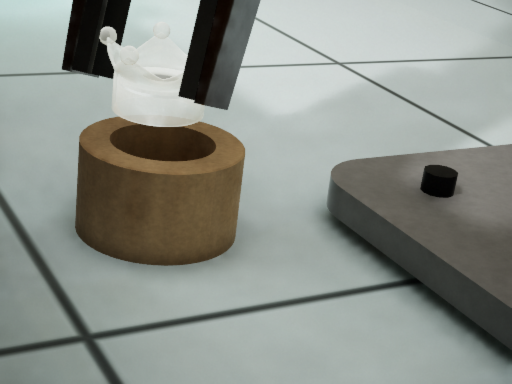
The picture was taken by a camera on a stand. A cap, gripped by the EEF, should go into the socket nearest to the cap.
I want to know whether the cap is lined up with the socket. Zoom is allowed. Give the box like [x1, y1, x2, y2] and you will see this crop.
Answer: [60, 0, 310, 250]
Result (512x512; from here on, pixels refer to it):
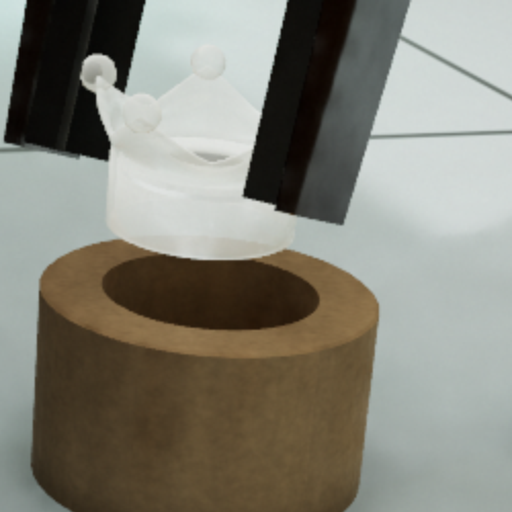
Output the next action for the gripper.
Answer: Shift the cap 3 mm to the right. Then guide it straight in.
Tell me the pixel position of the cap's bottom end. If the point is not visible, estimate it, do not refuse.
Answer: (200, 227)
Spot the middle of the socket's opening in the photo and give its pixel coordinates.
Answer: (211, 290)
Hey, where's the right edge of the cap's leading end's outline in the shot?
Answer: (294, 236)
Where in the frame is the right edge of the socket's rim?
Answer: (319, 299)
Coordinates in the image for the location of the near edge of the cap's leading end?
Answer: (197, 259)
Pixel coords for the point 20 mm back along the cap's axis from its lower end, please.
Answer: (208, 133)
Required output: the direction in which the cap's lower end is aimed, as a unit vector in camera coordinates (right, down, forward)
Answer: [-0.12, 0.91, 0.39]
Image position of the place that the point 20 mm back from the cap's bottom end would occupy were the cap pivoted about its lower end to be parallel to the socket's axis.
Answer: (208, 133)
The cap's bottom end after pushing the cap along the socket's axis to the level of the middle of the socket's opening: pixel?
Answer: (195, 290)
